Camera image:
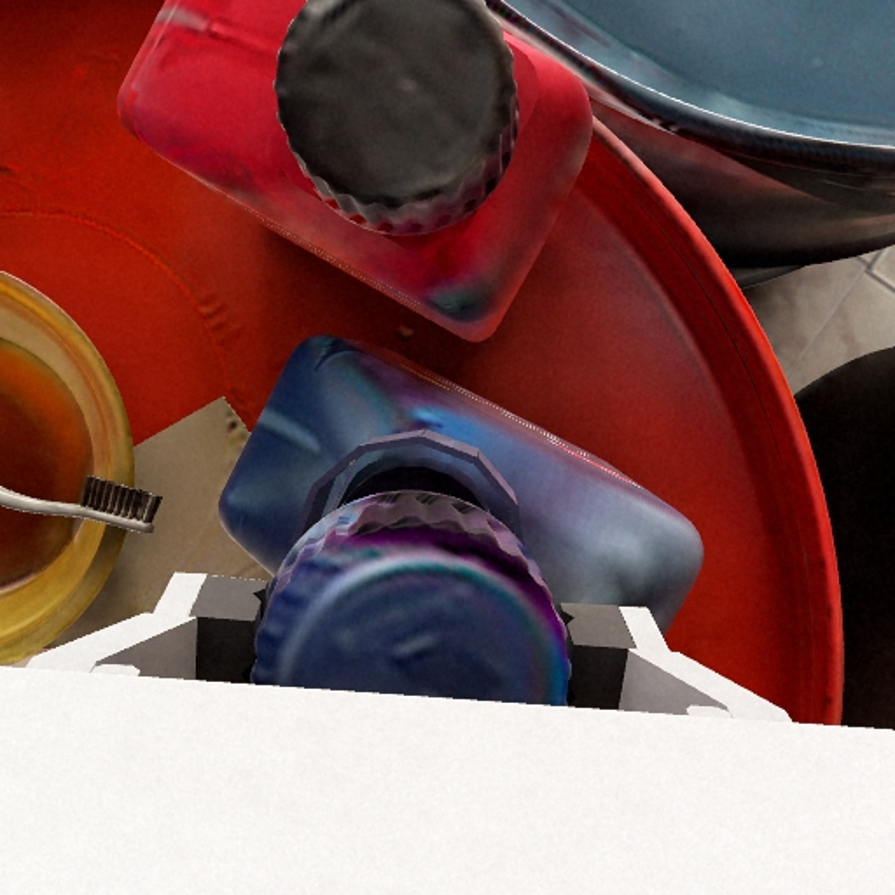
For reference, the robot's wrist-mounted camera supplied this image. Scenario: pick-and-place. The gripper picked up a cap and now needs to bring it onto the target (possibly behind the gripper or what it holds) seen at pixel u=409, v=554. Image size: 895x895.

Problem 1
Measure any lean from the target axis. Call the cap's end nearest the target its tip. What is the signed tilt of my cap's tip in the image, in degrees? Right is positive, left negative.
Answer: -5°

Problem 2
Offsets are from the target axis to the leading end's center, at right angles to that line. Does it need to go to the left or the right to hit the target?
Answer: left

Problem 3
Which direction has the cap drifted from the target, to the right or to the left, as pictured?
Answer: It has drifted to the right.

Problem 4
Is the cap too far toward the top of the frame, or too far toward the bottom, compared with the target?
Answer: Too far toward the bottom

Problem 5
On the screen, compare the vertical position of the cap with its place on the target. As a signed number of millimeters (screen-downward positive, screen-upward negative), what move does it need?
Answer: -11.2 mm
